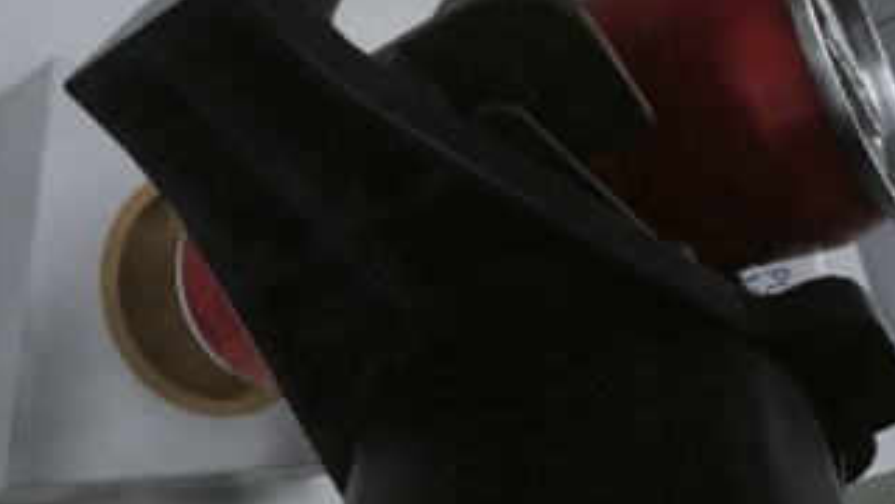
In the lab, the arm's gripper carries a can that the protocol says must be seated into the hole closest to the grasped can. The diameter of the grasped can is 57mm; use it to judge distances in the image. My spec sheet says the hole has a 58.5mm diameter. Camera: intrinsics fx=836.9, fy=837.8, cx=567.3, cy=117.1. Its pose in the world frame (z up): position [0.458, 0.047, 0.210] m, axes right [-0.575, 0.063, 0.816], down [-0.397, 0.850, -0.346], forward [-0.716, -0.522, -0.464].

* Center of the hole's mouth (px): (227, 284)
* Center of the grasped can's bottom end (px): (267, 278)
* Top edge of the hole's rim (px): (188, 180)
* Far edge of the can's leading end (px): (338, 249)
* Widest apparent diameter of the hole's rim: 225 px
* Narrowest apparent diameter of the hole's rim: 194 px
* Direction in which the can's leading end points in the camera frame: [-0.82, 0.33, 0.46]
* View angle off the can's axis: 40°
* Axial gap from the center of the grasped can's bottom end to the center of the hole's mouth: 22 mm
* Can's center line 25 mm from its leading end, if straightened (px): (338, 250)
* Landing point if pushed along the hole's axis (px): (211, 300)

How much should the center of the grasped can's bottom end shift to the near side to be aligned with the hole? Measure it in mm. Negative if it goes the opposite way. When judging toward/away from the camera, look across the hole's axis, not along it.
-6

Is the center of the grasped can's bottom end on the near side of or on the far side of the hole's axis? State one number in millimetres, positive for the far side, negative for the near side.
-6

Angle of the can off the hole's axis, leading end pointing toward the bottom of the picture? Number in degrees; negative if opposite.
-1

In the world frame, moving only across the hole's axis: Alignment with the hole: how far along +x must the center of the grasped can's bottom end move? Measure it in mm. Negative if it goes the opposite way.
-4

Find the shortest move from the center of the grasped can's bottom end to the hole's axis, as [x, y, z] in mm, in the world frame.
[-3.8, -5.5, 0.0]
